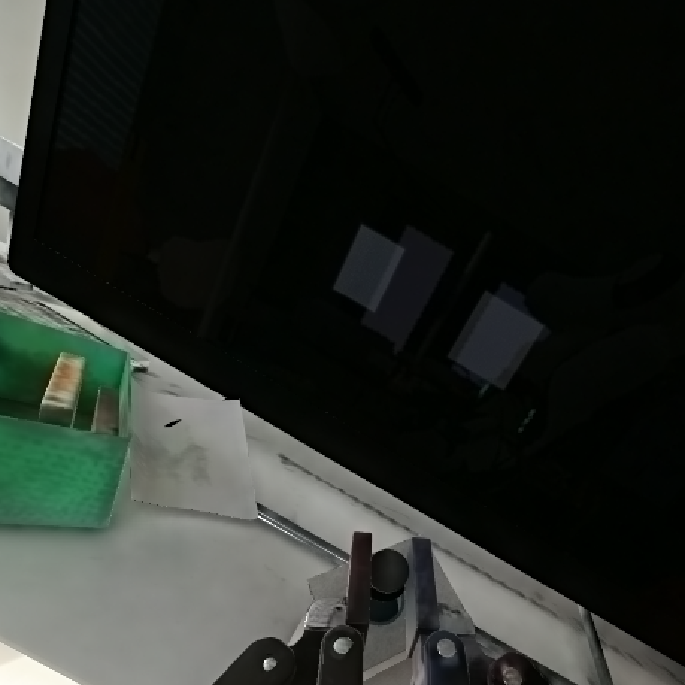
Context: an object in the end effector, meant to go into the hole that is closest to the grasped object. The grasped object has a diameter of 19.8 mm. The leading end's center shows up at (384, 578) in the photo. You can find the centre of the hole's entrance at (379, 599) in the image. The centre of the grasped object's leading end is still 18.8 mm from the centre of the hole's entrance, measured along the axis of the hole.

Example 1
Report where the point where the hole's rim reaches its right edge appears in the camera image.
(401, 603)
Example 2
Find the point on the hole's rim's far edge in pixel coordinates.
(383, 577)
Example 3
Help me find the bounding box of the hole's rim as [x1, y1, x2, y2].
[357, 577, 401, 622]
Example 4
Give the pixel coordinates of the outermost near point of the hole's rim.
(375, 622)
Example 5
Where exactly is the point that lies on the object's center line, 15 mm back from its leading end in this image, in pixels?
(387, 572)
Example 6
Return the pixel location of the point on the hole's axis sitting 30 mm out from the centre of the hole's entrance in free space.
(383, 575)
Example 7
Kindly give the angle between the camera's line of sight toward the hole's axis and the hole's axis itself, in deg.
17
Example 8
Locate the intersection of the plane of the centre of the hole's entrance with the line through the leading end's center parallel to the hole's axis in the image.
(381, 592)
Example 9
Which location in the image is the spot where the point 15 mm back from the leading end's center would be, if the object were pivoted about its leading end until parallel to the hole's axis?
(387, 564)
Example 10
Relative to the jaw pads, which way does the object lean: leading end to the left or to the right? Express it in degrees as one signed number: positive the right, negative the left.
3
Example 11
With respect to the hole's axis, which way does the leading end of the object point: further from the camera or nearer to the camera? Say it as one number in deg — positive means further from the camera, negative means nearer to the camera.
12
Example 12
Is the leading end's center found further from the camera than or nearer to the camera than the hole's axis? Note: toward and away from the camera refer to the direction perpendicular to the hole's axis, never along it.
further
